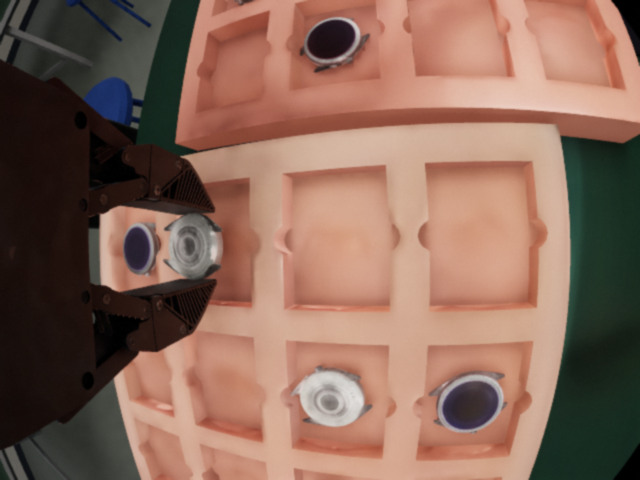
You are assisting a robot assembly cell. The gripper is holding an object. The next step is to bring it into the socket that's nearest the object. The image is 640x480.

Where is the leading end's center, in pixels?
x=198, y=246
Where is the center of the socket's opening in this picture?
x=210, y=243
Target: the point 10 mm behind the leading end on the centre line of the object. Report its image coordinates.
x=188, y=246
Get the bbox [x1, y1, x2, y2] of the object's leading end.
[175, 214, 224, 278]
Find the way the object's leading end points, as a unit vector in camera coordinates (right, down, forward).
[0.30, 0.00, 0.95]
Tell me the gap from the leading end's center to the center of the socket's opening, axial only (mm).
3 mm
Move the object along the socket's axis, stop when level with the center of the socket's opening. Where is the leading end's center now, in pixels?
x=201, y=246
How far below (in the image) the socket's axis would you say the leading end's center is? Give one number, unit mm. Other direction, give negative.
1
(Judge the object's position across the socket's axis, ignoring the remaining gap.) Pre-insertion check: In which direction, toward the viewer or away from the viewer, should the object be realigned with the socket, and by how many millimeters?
Toward the viewer, 8 mm
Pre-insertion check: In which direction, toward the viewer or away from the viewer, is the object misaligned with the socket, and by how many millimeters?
Away from the viewer, 8 mm
